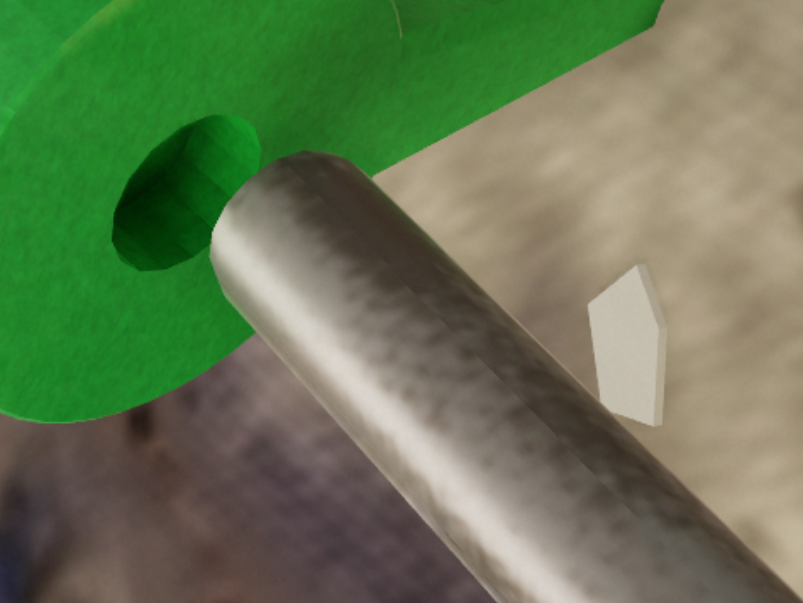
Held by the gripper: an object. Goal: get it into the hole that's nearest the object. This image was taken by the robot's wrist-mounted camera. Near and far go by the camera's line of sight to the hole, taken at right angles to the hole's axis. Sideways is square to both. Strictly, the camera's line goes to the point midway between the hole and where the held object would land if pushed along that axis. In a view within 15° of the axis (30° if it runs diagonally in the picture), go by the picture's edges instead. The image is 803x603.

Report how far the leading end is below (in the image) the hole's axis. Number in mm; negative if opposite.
-5.1
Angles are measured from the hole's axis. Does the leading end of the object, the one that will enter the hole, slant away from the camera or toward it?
away
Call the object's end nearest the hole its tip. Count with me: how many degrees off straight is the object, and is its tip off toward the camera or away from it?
4 degrees, away from the camera.
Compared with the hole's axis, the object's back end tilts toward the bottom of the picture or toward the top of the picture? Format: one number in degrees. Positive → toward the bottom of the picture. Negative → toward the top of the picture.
4
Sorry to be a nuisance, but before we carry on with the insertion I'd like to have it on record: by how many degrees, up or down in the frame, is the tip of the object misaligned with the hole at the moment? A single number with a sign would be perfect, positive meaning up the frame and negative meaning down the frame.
+4°
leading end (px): (280, 219)
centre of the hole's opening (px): (187, 194)
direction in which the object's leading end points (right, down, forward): [-0.53, -0.59, 0.61]
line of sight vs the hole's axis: 55 degrees
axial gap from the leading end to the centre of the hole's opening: 13.6 mm
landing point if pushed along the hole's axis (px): (209, 157)
